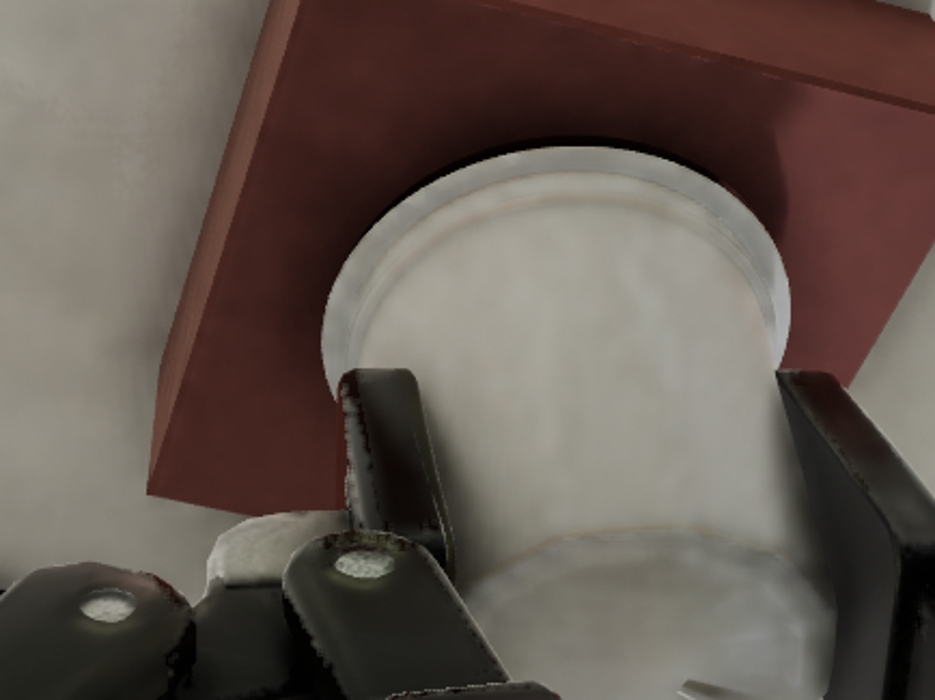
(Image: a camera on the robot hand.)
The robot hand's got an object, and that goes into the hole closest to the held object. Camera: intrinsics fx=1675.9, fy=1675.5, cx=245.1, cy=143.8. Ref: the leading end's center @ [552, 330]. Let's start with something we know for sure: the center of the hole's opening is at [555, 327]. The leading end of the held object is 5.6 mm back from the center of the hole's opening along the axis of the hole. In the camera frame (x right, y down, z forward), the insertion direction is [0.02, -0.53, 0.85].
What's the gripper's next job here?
Shift the object 0.0041 m away from the viewer. Then push it straight in.

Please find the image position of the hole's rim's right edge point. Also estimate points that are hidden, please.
[785, 283]

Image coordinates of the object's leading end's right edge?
[786, 285]

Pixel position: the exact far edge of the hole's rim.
[589, 489]

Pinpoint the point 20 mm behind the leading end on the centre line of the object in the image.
[580, 460]

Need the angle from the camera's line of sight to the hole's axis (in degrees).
39

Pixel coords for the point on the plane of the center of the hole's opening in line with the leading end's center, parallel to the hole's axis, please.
[545, 299]
